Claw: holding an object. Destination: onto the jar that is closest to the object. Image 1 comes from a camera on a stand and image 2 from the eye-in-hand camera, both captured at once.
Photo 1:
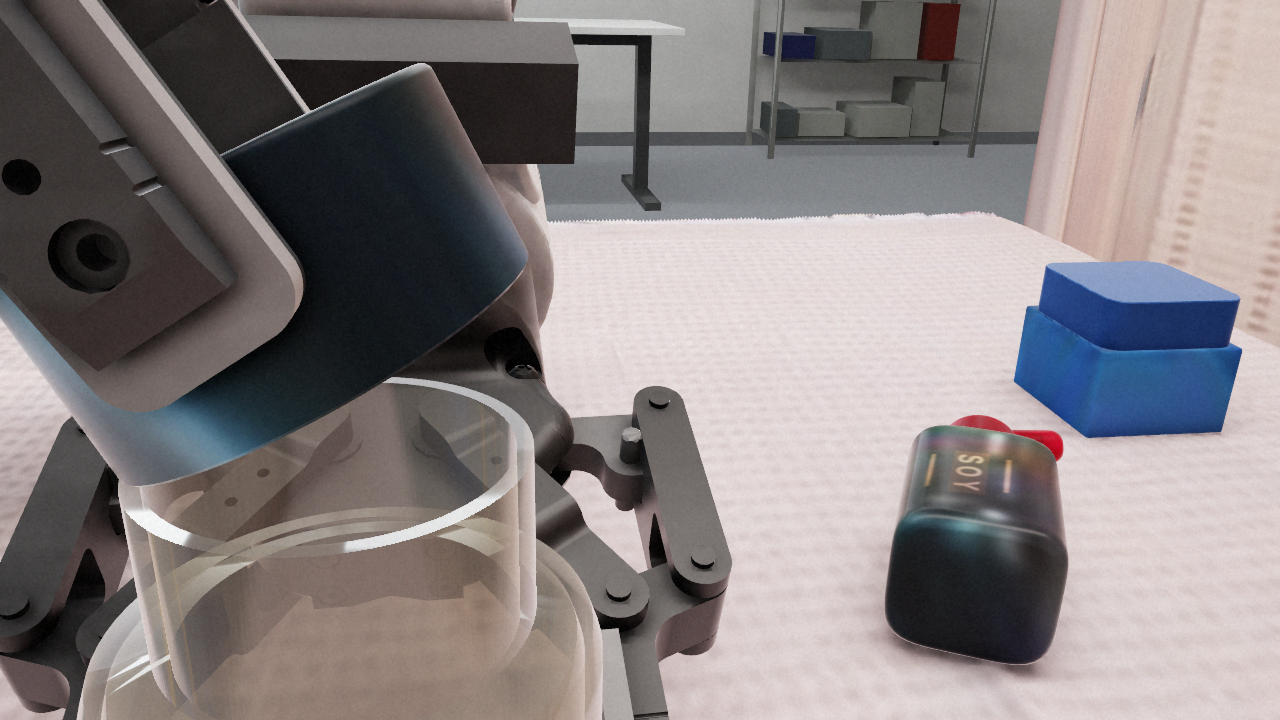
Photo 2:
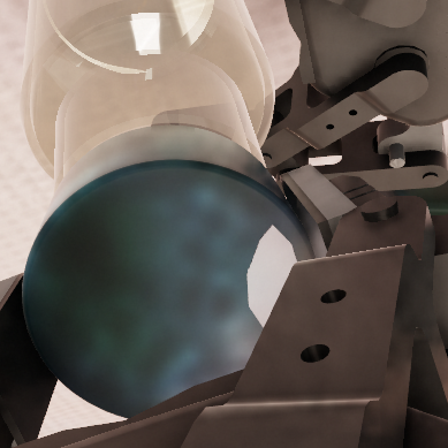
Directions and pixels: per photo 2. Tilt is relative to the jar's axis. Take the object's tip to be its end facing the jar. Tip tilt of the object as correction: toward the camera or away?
As correction, the tip should be tilted 26.3° toward the camera.

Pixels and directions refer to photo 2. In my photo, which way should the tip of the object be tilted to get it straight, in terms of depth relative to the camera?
Toward the camera

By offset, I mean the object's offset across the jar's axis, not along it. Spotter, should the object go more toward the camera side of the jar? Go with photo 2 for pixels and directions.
Yes

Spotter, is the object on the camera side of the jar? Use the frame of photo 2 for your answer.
No

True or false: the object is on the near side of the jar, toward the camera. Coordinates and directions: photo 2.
False

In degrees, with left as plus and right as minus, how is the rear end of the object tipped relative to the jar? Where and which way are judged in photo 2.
+1.7°
